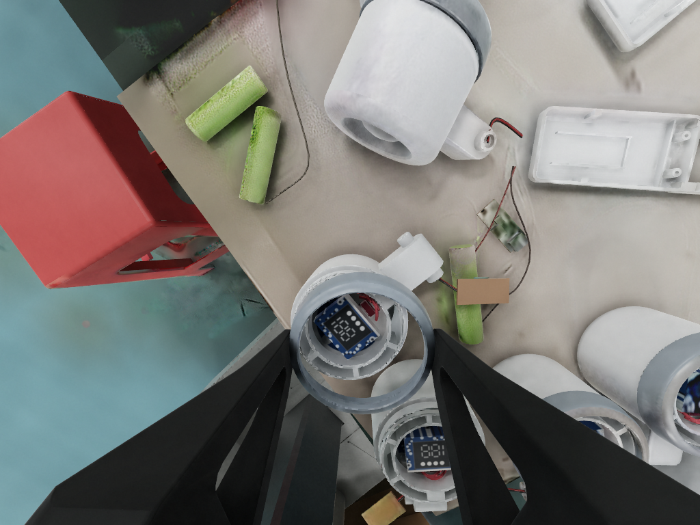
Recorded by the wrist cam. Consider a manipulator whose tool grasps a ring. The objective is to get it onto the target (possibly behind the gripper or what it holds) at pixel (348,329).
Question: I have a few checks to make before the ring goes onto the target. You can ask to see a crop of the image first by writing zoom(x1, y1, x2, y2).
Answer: zoom(220, 250, 490, 520)
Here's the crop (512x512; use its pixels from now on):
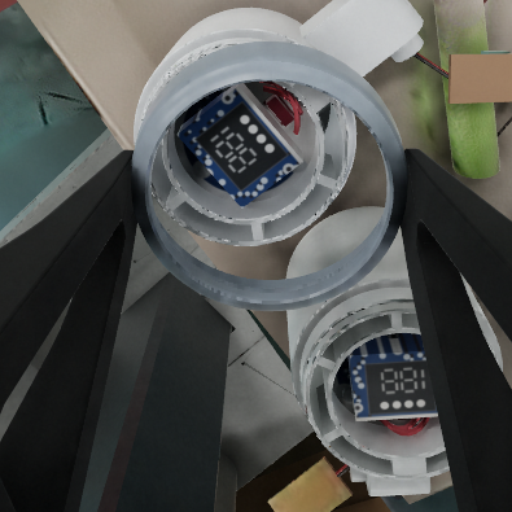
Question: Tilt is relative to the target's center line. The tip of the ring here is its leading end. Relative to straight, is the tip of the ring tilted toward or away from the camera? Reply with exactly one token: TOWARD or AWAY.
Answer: TOWARD
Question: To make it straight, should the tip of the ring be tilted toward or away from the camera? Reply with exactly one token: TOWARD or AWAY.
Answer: AWAY
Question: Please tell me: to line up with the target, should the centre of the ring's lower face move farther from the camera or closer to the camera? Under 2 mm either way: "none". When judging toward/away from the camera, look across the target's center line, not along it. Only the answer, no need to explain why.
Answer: none
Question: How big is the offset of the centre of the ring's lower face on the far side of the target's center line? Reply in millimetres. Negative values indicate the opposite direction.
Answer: 0
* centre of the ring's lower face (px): (267, 169)
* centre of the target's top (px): (242, 150)
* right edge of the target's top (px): (349, 157)
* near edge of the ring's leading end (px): (275, 40)
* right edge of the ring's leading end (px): (401, 177)
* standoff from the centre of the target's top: 10 mm
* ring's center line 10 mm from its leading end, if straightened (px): (267, 190)
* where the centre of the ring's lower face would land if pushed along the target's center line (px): (267, 152)
